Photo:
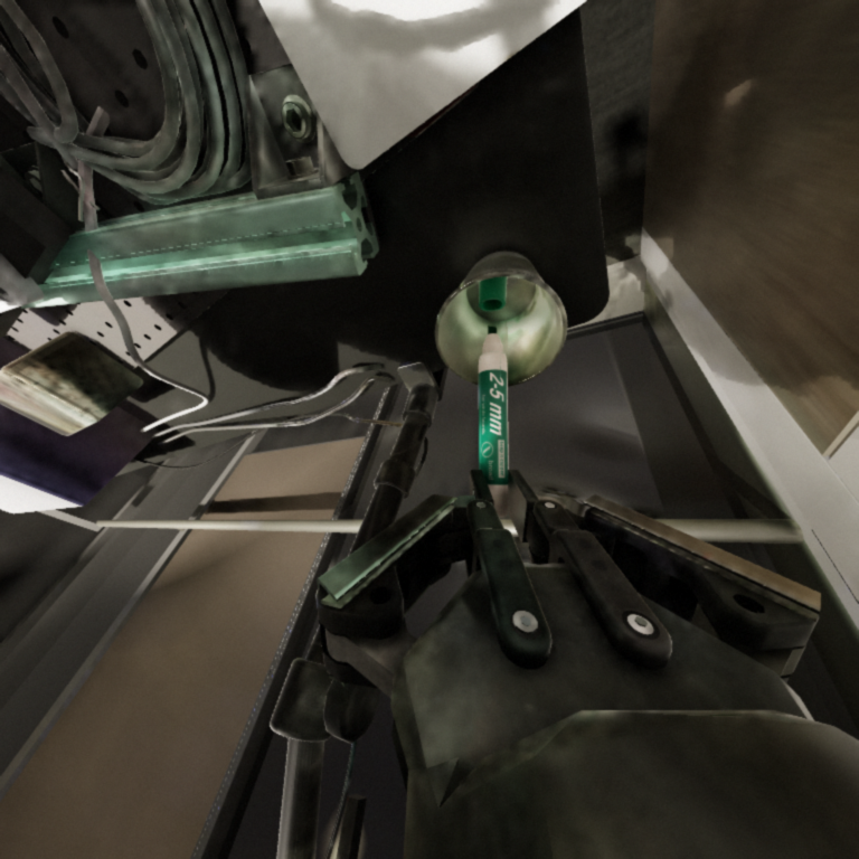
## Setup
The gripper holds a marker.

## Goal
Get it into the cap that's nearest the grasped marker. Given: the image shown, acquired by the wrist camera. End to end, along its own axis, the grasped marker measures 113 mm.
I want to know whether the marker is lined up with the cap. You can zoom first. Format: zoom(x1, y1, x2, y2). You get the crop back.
zoom(420, 280, 540, 400)
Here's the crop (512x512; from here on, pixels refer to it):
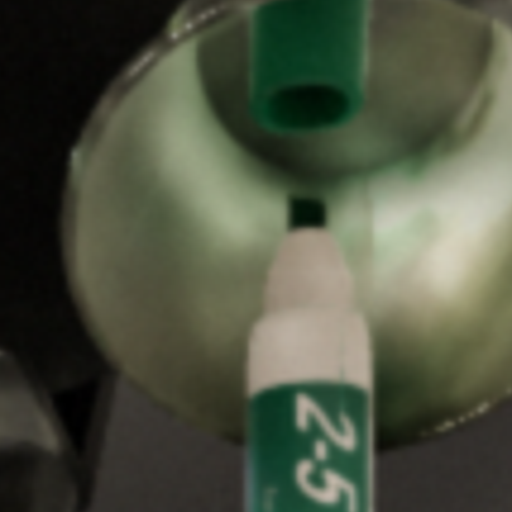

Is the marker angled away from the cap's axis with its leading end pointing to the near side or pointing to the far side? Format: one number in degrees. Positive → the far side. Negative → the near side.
2

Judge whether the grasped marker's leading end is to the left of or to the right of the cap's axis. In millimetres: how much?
left, 0.2 mm

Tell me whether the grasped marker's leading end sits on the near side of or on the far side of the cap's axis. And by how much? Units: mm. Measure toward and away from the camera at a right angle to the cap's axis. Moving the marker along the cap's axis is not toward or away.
near side, 0.2 mm

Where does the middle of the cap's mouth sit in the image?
[305, 107]

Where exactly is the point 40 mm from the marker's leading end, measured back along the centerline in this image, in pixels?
[304, 464]

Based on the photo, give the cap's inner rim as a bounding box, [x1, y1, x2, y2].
[262, 83, 349, 129]

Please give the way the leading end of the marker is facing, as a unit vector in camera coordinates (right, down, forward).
[0.02, -0.99, 0.14]

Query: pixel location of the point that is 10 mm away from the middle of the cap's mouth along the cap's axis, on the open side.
[304, 172]

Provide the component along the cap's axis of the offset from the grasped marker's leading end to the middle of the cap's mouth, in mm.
13.8 mm

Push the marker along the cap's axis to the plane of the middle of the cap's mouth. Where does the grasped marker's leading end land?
[304, 106]

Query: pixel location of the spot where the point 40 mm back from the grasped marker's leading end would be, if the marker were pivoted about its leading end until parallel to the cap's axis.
[299, 466]
